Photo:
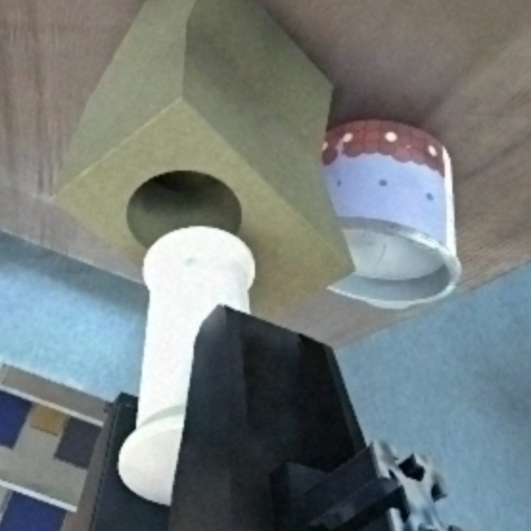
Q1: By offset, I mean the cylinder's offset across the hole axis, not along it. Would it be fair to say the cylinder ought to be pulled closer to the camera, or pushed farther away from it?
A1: pulled
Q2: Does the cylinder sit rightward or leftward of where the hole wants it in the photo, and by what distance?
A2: Rightward, 4.3 mm
